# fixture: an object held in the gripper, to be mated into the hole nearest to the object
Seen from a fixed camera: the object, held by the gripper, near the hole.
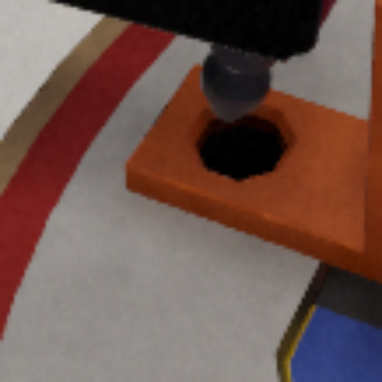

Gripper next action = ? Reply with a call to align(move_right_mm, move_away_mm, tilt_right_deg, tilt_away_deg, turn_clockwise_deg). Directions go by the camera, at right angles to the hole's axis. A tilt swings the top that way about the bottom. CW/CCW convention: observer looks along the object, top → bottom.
align(1.3, 1.8, -11, 5, 0)
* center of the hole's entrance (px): [241, 138]
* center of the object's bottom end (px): [226, 111]
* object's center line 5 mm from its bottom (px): [237, 71]
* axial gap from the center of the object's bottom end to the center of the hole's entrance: 4.8 mm
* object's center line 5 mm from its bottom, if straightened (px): [226, 67]
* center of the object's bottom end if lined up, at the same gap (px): [241, 96]
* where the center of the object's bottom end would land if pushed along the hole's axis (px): [226, 153]
